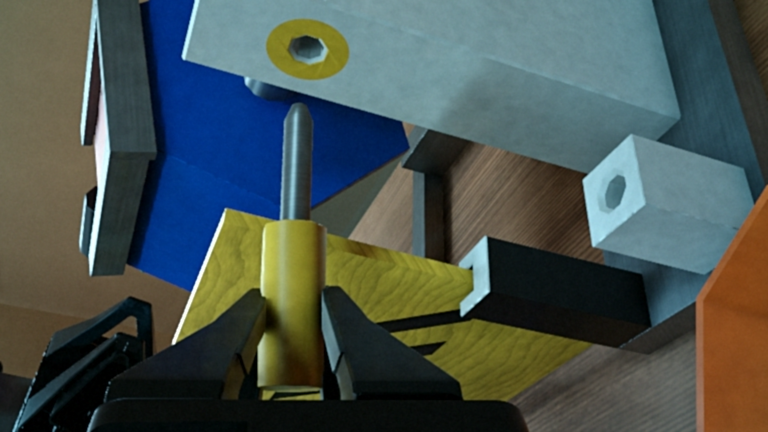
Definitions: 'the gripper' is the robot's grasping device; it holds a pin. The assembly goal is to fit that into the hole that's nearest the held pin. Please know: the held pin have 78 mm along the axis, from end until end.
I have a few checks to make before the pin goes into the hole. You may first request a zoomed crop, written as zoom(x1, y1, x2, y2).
zoom(170, 0, 440, 270)
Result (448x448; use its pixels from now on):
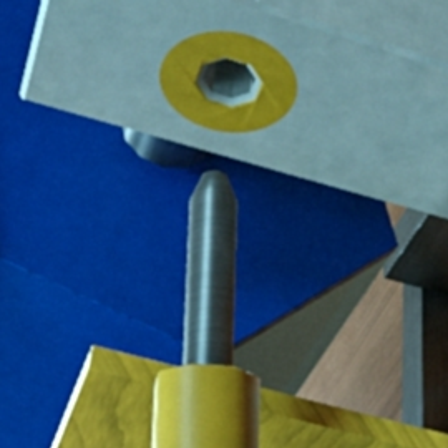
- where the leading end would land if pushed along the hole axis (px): (229, 52)
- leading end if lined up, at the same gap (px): (214, 205)
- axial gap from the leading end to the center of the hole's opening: 29.9 mm

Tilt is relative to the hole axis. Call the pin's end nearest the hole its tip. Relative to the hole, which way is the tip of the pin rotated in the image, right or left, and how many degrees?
Left, 4 degrees

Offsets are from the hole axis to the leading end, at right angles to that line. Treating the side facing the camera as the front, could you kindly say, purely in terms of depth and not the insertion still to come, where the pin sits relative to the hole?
In front of it

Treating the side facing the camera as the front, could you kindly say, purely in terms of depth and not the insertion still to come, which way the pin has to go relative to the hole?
Toward the back
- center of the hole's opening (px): (228, 84)

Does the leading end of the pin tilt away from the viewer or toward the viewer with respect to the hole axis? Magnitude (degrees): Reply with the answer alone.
15° toward

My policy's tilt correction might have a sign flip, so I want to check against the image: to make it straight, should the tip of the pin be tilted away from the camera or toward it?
The tip should be tilted away from the camera.
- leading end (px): (214, 175)
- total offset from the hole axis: 7.9 mm
